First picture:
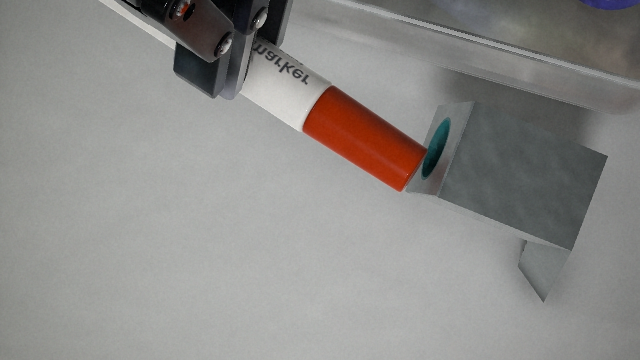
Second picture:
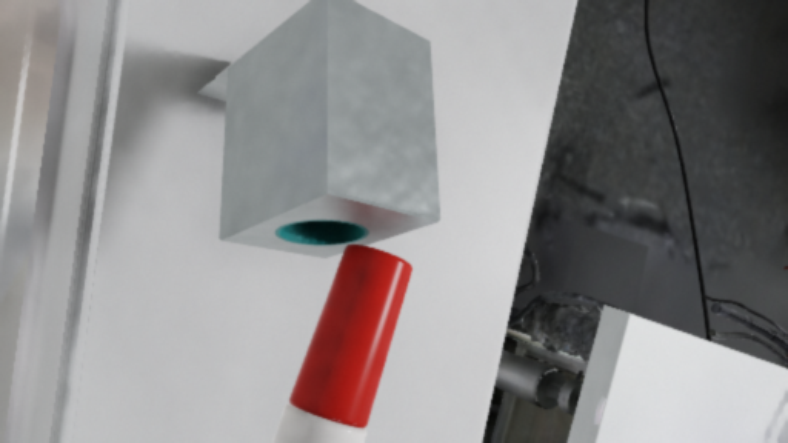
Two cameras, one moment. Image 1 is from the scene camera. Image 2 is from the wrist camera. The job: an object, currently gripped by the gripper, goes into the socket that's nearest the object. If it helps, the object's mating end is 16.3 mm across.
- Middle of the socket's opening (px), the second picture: (322, 233)
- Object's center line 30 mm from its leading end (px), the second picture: (334, 391)
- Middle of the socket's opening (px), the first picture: (435, 148)
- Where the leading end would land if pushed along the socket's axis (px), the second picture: (379, 232)
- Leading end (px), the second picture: (379, 255)
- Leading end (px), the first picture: (414, 171)
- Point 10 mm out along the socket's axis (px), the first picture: (405, 136)
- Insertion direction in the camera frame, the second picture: [-0.03, -0.96, 0.29]
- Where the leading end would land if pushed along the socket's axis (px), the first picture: (431, 178)

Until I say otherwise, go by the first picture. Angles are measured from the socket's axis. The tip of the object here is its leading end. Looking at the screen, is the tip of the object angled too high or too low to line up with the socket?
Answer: Too low

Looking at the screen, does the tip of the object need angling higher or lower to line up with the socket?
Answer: Higher
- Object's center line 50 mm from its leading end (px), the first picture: (275, 80)

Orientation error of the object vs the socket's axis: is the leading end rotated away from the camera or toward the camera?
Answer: Toward

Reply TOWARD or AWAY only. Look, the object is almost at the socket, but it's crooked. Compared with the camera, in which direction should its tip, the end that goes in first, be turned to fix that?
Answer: AWAY
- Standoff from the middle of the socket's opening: 0.53 cm
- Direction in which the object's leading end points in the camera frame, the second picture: [0.30, -0.92, 0.23]

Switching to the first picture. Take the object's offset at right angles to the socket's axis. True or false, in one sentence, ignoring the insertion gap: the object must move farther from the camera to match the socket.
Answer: True, it must move farther from the camera.

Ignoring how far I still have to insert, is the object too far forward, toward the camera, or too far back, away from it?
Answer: It's too far forward.
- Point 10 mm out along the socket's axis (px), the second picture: (322, 278)

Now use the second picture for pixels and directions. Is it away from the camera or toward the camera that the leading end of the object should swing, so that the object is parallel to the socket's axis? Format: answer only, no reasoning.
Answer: Away

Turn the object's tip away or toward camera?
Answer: away
